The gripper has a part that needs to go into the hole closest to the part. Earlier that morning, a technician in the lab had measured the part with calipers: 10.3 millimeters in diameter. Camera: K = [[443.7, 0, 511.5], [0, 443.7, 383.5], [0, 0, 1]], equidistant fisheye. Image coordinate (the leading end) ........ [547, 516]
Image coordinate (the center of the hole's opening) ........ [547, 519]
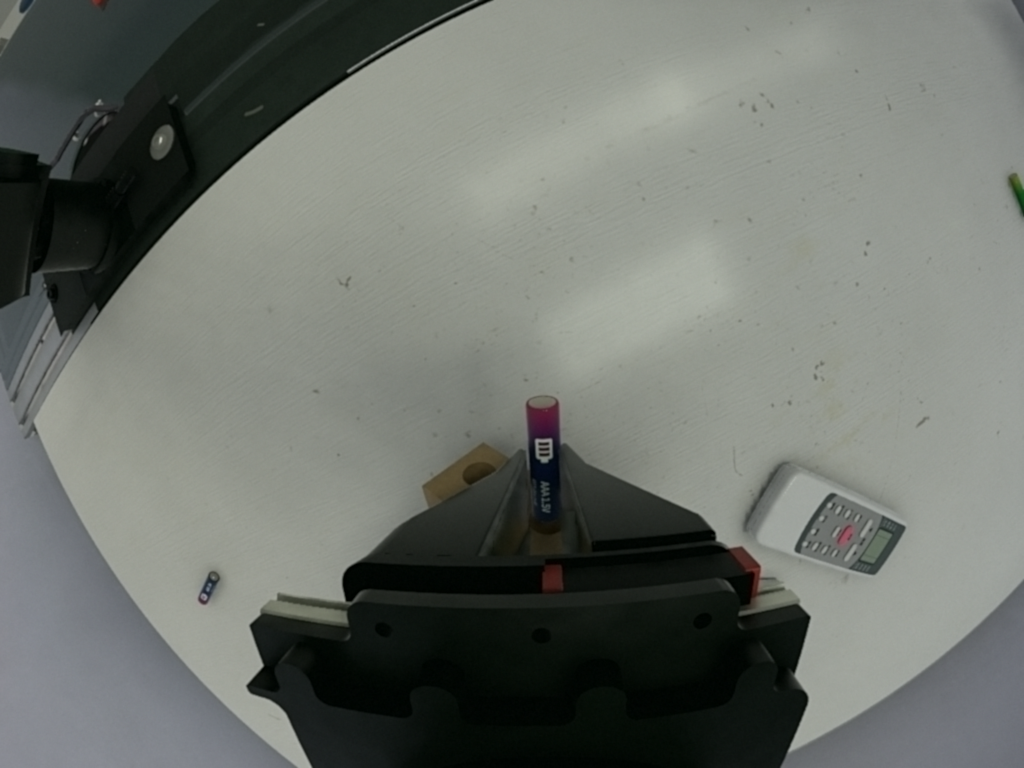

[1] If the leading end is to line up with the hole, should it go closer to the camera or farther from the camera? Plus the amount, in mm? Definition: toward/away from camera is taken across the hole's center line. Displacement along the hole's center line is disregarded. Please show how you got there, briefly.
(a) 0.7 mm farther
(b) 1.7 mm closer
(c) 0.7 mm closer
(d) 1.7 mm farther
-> Leading end at [547, 516], hole at [547, 519]
Gap along the axis ≈ 4.1 mm
Pushed straight in, it lands at [547, 523]
Its miss has a component of 3.8 px closer to the camera
Scale that way ≈ 2.2 px/mm
Offset = 3.8 / 2.2 = 1.7 mm
Answer: d
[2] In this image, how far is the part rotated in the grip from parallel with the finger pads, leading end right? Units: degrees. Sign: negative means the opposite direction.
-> 0
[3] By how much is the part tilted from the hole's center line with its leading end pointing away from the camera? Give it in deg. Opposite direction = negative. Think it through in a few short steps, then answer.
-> Leading end at [547, 516]
30 mm back along its center line: [544, 443]
If it were straight, that would be at [545, 453]
The difference has a component of 11.9 px farther from the camera
At about 2.22 px/mm, that's 11.9 / 2.22 = 5.4 mm
Its tail end leans asin(5.4 / 30) = 10° that way, so its leading end points closer to the camera
Answer: -10
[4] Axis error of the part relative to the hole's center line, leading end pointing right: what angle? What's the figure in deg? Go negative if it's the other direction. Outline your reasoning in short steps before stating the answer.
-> Leading end at [547, 516]
30 mm back along its center line: [544, 443]
If it were straight, that would be at [545, 453]
The difference has a component of 1.2 px left
At about 3.28 px/mm, that's 1.2 / 3.28 = 0.4 mm
Its tail end leans asin(0.4 / 30) = 1° that way, so its leading end points right
Answer: +1
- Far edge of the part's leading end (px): [547, 507]
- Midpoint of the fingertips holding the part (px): [546, 485]
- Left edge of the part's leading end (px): [533, 516]
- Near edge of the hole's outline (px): [548, 534]
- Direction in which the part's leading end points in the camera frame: [0.08, 0.91, 0.41]
